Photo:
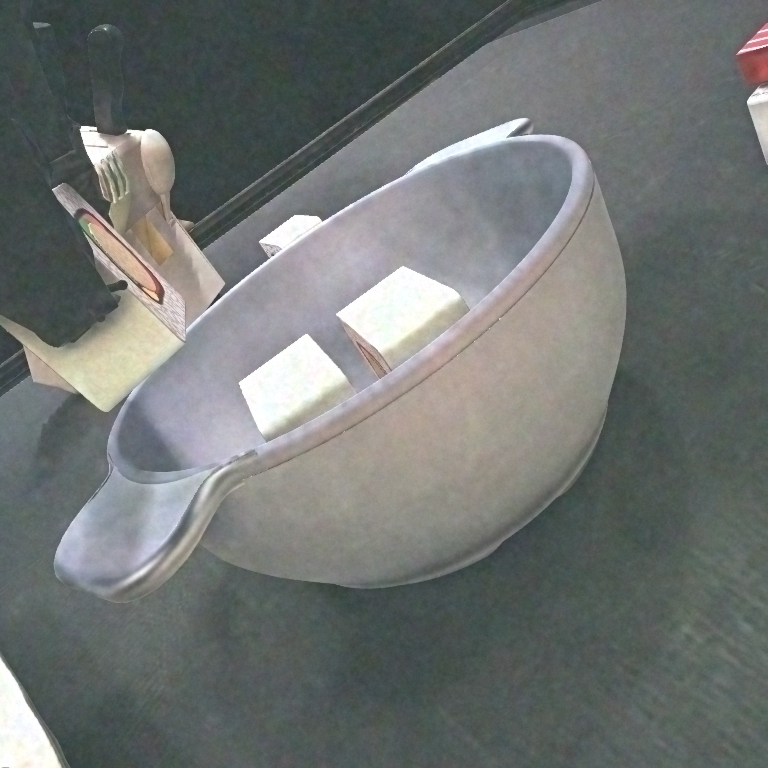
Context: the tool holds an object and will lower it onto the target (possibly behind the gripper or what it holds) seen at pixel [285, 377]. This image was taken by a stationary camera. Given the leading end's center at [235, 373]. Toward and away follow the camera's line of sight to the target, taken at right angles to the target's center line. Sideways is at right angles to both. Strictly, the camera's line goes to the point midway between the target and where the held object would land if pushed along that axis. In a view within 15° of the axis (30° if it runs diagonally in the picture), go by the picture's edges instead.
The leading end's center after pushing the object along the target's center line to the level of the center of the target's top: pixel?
[251, 394]

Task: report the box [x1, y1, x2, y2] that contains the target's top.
[236, 331, 344, 434]

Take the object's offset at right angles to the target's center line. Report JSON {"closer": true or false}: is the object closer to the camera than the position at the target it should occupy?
{"closer": false}

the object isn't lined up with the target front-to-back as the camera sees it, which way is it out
back, away from the camera

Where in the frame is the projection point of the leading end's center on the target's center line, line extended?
[269, 356]

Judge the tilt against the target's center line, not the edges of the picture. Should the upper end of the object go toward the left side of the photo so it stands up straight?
No

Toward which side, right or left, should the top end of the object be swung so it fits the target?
right

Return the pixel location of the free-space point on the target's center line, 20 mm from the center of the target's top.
[232, 307]

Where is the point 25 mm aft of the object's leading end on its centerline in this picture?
[154, 293]

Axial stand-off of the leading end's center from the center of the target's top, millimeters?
6.4 mm

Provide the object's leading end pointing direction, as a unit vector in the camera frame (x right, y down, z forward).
[0.61, 0.67, 0.42]
